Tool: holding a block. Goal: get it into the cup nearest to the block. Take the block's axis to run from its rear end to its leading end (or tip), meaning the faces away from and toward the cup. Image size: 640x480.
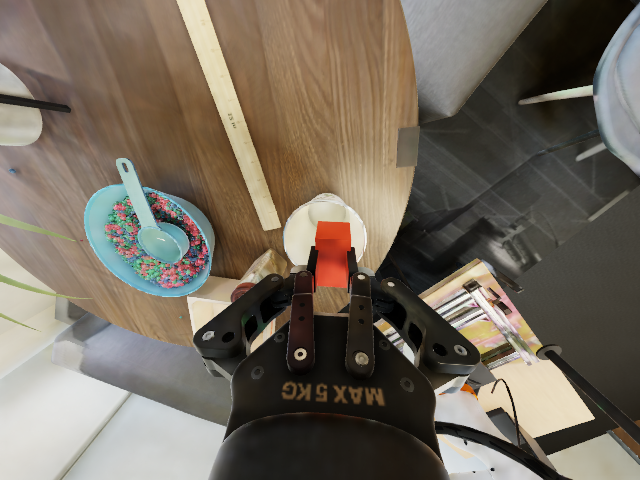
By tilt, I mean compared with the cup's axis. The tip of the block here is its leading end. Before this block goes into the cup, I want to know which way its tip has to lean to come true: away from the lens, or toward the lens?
Away from the lens

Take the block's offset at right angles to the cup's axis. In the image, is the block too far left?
No
